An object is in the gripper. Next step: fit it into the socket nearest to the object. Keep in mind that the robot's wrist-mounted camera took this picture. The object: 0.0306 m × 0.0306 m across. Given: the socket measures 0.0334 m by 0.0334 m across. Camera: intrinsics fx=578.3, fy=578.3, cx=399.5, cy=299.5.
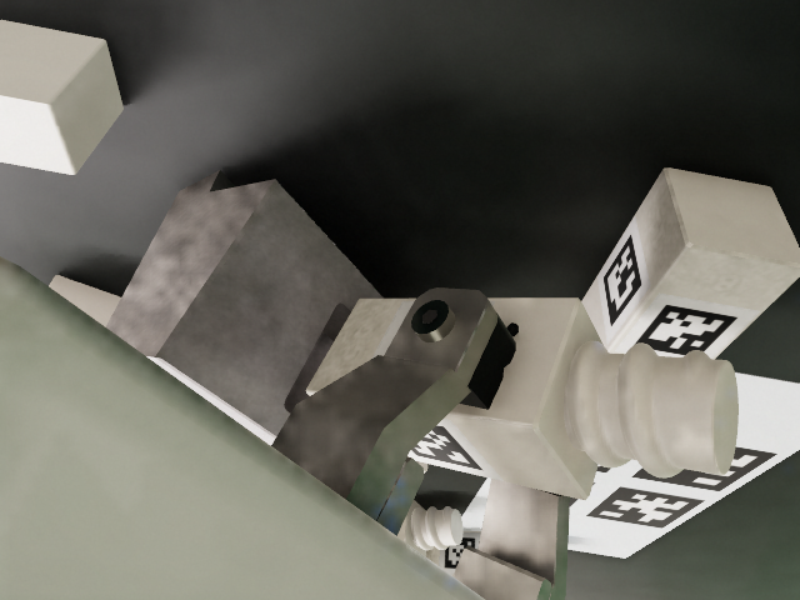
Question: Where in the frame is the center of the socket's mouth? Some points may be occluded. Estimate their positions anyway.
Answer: (348, 382)
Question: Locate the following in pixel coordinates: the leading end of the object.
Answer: (363, 374)
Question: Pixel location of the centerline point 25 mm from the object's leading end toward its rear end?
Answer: (436, 383)
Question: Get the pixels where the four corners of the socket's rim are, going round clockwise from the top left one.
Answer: (339, 299), (401, 362), (356, 461), (281, 406)
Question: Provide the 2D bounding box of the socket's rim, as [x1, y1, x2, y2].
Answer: [281, 299, 401, 461]
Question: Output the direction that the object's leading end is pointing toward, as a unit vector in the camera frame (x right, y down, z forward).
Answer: [-0.76, 0.00, 0.65]
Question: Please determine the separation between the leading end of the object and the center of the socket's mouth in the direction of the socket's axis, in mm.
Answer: 7.6 mm
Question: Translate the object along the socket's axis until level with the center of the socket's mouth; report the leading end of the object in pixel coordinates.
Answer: (344, 371)
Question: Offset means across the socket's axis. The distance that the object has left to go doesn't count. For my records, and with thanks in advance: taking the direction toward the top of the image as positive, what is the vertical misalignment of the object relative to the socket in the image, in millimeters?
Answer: +2.7 mm
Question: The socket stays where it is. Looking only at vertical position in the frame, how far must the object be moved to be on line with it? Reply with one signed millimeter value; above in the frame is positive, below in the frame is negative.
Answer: -2.7 mm
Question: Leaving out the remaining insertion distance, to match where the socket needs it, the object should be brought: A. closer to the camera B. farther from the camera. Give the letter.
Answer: B
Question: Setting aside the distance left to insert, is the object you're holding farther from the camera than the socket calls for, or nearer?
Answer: Nearer
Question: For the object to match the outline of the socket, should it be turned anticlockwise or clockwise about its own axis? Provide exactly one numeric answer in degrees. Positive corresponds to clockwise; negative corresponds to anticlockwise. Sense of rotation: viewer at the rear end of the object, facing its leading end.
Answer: -4
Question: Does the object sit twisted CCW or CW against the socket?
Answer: It sits twisted 4° CW.
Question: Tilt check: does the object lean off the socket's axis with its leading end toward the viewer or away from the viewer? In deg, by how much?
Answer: 0°
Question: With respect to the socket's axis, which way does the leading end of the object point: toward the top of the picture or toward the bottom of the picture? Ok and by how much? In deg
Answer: down, 1°
